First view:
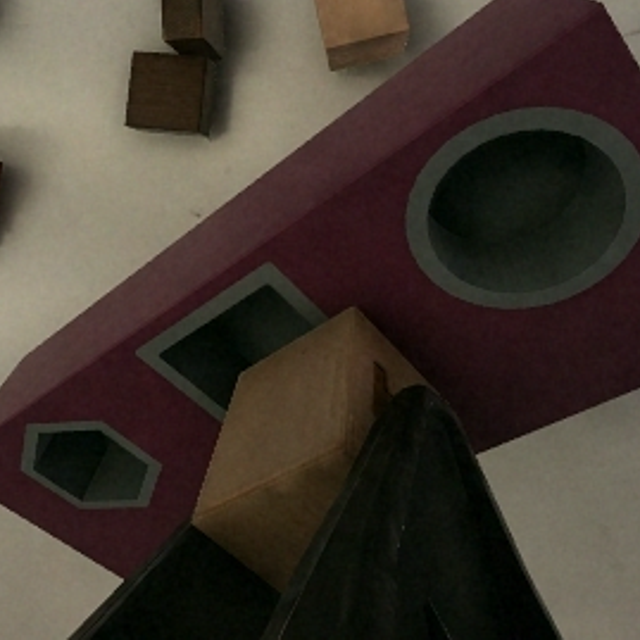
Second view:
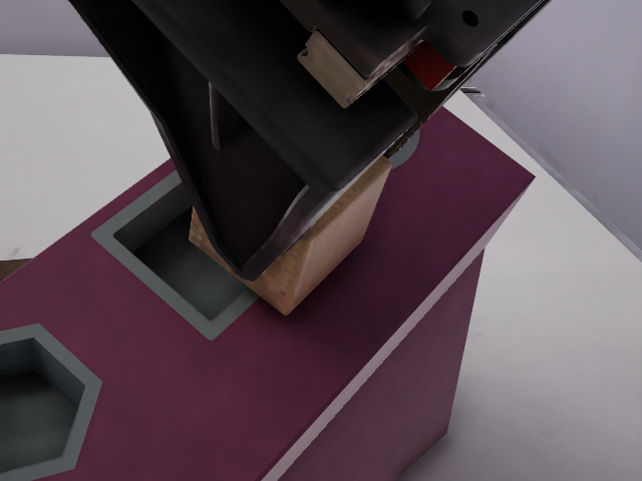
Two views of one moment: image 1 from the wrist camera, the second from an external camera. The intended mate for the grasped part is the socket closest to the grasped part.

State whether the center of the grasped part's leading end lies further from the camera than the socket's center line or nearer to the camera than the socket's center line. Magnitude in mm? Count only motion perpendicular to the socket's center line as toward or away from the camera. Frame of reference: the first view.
Further, 0.5 mm

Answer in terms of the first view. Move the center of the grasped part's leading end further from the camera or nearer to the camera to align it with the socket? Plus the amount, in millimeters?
Nearer, 0.5 mm

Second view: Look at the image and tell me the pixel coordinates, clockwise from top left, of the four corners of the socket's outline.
[111, 235], [204, 164], [298, 242], [210, 321]

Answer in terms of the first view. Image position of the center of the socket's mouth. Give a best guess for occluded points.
[263, 368]

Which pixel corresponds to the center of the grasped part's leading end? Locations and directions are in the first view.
[342, 387]

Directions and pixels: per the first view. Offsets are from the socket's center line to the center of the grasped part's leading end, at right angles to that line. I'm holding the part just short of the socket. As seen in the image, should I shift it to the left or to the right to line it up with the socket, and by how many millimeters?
To the left, 16.5 mm

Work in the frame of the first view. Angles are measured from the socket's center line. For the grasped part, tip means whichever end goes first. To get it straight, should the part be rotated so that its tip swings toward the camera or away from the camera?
Toward the camera

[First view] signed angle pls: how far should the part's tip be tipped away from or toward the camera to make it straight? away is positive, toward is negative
-2°

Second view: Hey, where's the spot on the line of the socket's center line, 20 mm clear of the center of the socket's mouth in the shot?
[219, 189]

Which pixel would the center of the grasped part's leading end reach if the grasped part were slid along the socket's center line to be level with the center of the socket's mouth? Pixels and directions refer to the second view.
[275, 244]

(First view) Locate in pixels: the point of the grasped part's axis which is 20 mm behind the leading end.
[334, 481]

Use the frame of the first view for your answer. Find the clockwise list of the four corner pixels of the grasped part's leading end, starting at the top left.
[238, 372], [354, 302], [449, 402], [332, 458]

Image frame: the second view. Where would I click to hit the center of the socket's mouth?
[207, 238]

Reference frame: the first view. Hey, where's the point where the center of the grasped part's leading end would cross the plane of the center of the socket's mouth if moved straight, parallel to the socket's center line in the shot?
[342, 380]

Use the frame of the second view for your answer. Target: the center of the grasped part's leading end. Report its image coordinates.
[277, 240]

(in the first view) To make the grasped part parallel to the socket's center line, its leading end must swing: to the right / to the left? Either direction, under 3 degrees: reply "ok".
ok

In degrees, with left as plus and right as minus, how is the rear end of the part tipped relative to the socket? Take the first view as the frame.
+2°

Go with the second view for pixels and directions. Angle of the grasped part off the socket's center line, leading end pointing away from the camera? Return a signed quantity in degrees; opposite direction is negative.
-1

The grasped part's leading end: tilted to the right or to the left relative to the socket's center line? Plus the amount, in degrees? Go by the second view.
Right, 3 degrees

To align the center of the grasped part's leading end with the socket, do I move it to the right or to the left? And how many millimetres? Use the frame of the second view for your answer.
Left, 15.9 mm

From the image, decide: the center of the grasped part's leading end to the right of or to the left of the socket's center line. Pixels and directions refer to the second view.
Right
